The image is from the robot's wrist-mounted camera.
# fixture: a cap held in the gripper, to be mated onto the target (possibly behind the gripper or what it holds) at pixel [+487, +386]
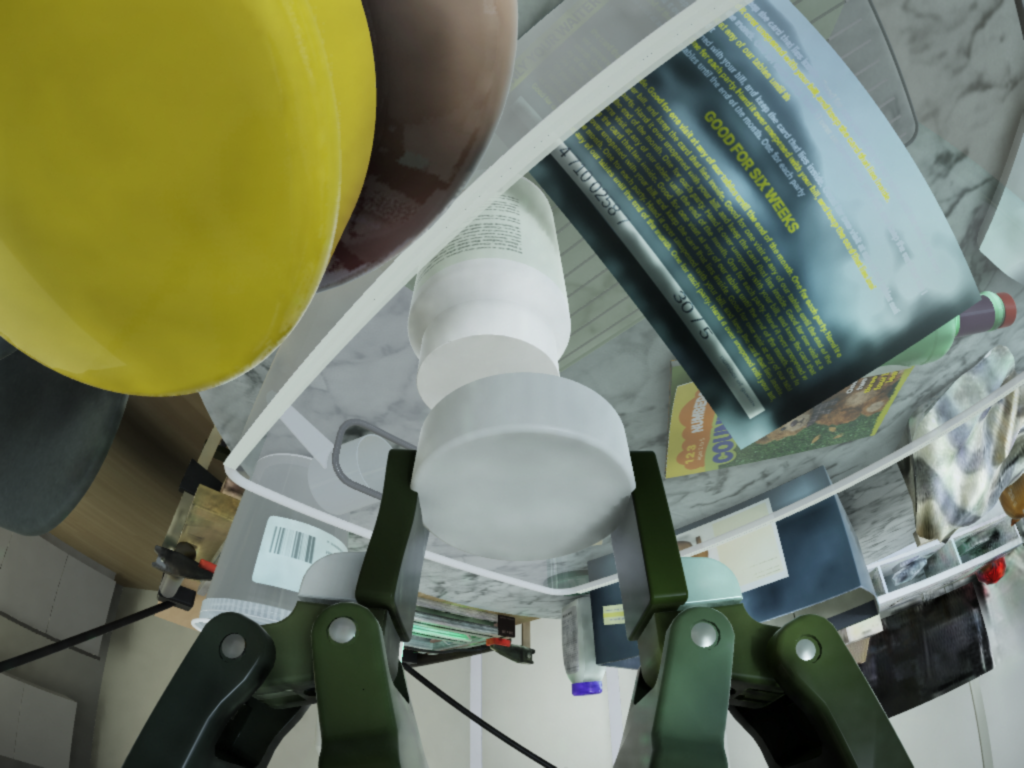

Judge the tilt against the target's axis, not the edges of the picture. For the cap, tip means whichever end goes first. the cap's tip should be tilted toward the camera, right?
yes

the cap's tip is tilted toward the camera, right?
no

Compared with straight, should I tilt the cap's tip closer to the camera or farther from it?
Closer to the camera.

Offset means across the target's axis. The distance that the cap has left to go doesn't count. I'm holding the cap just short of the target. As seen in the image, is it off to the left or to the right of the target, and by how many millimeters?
To the right, 9 mm

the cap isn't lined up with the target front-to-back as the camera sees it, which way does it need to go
back, away from the camera

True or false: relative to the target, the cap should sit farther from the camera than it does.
True
